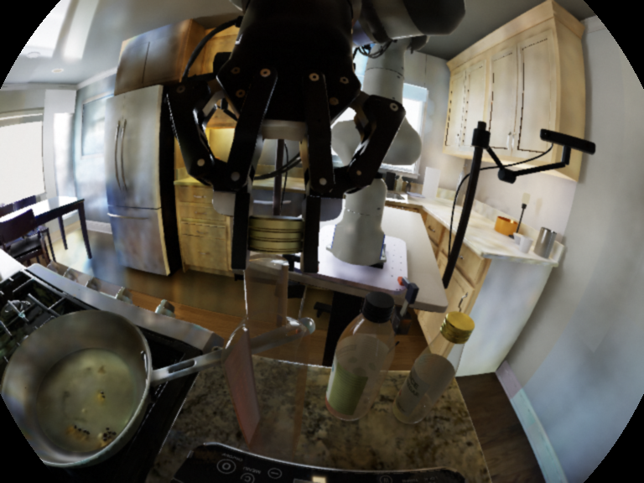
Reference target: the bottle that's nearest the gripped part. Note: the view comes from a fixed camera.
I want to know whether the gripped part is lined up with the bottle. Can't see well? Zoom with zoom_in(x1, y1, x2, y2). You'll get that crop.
zoom_in(220, 170, 350, 300)
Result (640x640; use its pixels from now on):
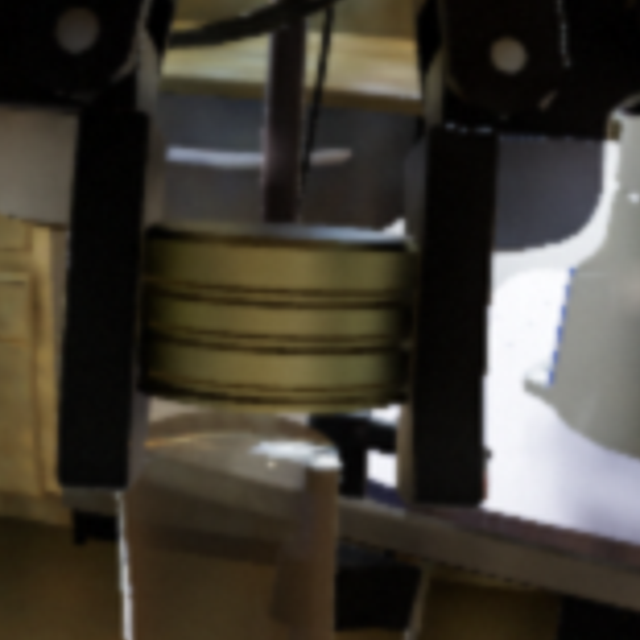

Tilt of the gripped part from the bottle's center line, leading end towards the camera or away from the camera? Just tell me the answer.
towards

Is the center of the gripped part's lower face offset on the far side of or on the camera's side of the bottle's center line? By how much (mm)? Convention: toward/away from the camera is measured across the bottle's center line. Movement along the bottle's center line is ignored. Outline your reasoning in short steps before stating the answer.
Leading end at (272, 386), bottle at (227, 457)
Gap along the axis ≈ 9.1 mm
Pushed straight on, it lands at (270, 462)
Its miss has a component of 4.2 px towards the camera
Scale that way ≈ 4.23 px/mm
Offset = 4.2 / 4.23 = 1.0 mm
Answer: 1.0 mm to the camera's side

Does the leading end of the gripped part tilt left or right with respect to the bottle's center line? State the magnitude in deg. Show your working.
Leading end at (272, 386)
10 mm back along its center line: (276, 292)
If it were straight, that would be at (275, 297)
The difference has a component of 1.7 px right
At about 9.57 px/mm, that's 1.7 / 9.57 = 0.2 mm
Its tail end leans asin(0.2 / 10) = 1° that way, so its leading end points left
Answer: 1 deg left

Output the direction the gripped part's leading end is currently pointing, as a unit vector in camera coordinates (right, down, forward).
[-0.07, 0.99, 0.14]
